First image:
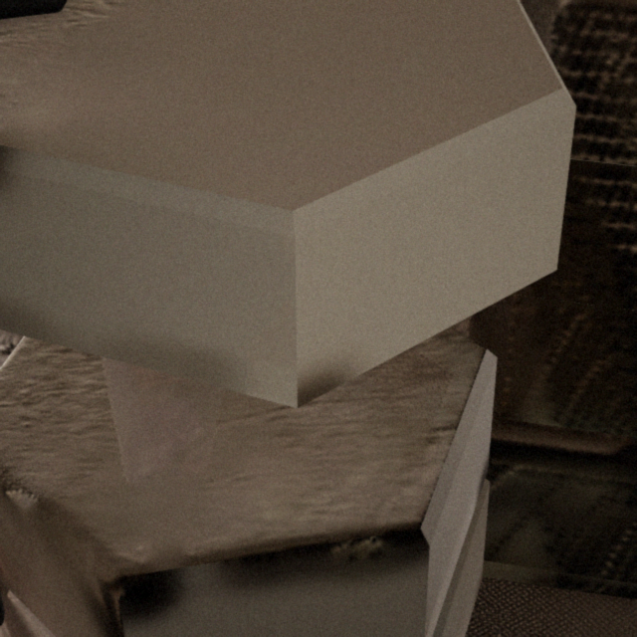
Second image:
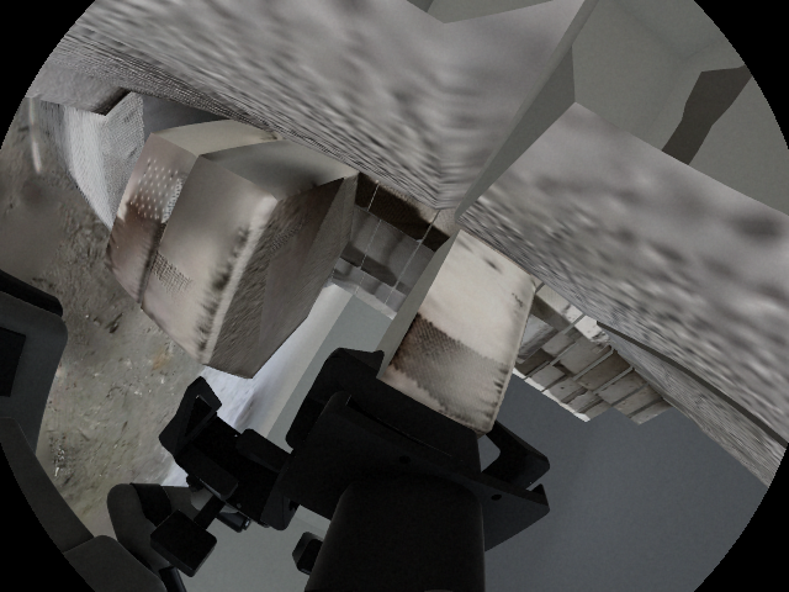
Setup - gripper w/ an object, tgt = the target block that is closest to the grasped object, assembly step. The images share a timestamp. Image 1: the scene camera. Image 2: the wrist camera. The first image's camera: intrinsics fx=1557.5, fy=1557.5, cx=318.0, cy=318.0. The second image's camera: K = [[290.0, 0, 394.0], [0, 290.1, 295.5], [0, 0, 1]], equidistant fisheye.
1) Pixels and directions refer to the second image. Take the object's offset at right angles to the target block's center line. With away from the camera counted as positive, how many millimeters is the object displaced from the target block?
14.6 mm
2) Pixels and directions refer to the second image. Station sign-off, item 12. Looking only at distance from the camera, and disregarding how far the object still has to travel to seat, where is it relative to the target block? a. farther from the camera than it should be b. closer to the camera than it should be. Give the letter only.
a
